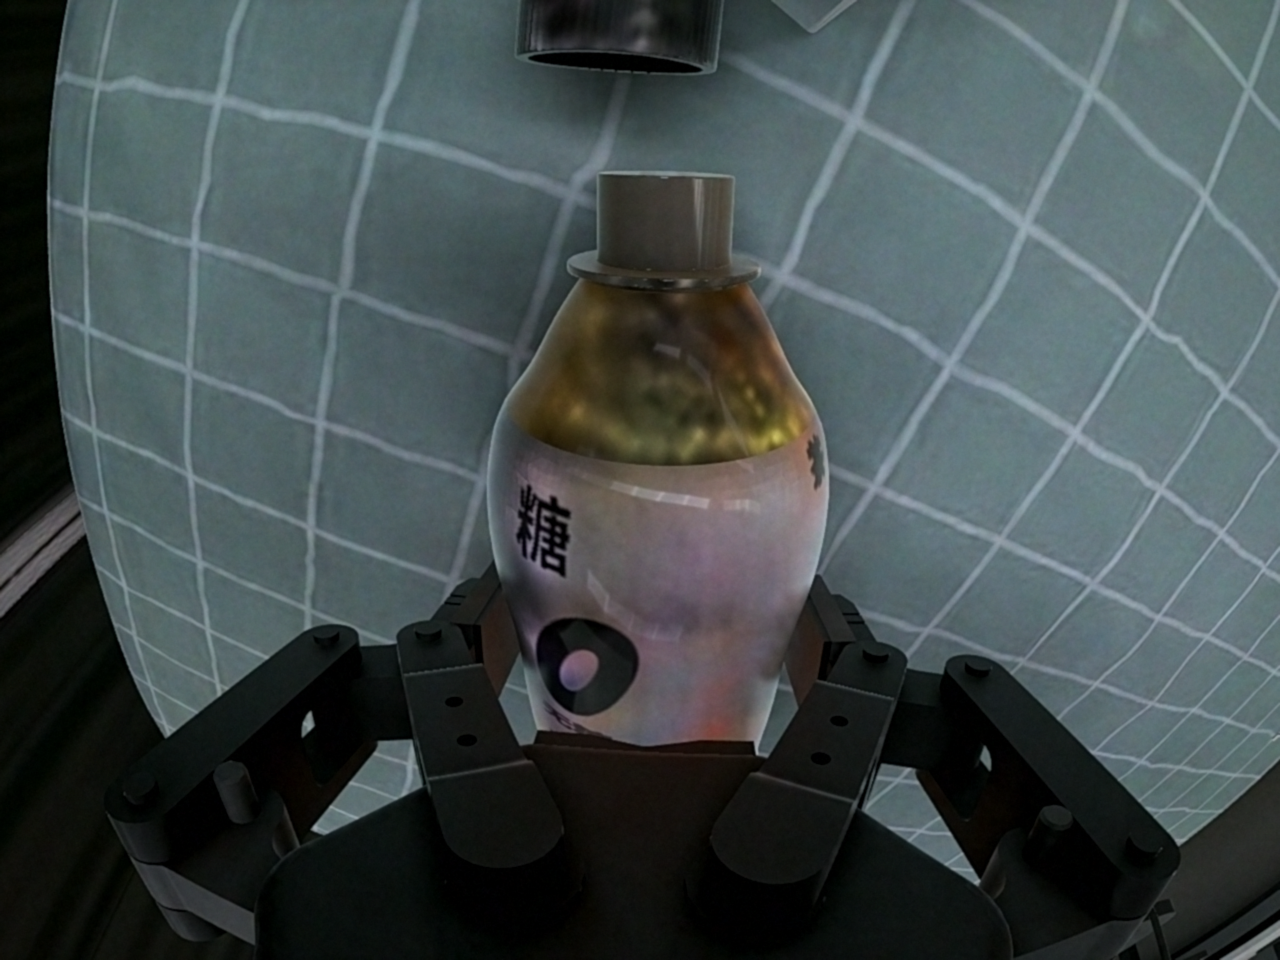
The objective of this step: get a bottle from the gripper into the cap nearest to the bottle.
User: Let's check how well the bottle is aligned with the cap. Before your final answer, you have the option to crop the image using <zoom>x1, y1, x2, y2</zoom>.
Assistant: <zoom>230, 0, 1010, 780</zoom>
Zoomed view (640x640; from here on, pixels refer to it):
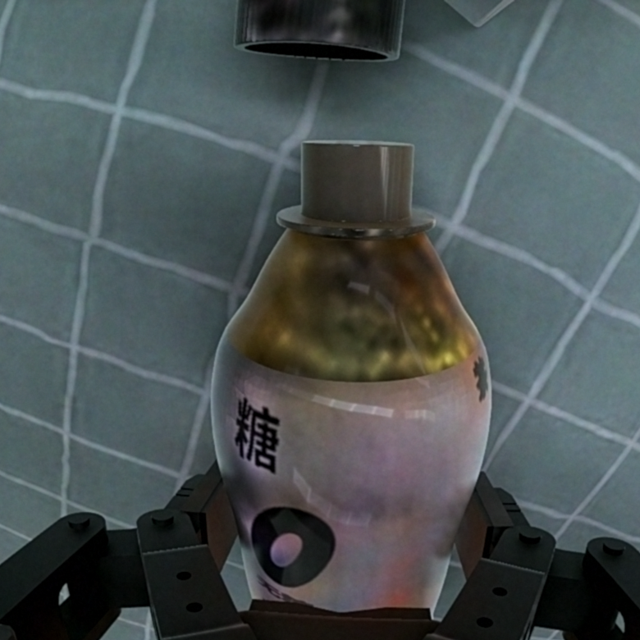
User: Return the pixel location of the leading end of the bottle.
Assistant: (357, 141)
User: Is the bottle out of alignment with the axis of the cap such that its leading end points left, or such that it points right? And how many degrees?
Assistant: left, 4.3 degrees
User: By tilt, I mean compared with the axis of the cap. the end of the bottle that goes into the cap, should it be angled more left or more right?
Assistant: right
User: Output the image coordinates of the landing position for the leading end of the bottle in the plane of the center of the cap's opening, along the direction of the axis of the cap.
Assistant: (366, 54)
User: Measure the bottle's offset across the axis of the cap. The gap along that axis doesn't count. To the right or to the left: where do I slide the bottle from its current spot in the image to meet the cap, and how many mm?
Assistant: To the left, 10 mm
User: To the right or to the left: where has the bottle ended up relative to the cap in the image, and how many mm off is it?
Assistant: To the right, 10 mm
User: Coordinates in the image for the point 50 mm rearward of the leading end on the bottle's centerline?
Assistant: (353, 368)
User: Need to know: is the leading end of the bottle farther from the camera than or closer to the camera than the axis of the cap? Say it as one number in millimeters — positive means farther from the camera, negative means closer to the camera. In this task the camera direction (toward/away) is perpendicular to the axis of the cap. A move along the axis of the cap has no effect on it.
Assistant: -1
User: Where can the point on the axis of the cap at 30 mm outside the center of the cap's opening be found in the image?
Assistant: (305, 196)
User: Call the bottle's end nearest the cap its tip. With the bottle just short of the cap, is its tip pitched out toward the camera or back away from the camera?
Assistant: Back away from the camera
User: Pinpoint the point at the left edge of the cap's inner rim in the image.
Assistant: (244, 48)
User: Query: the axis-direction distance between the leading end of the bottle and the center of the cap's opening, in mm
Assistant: 18 mm
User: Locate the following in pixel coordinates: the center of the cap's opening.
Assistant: (316, 51)
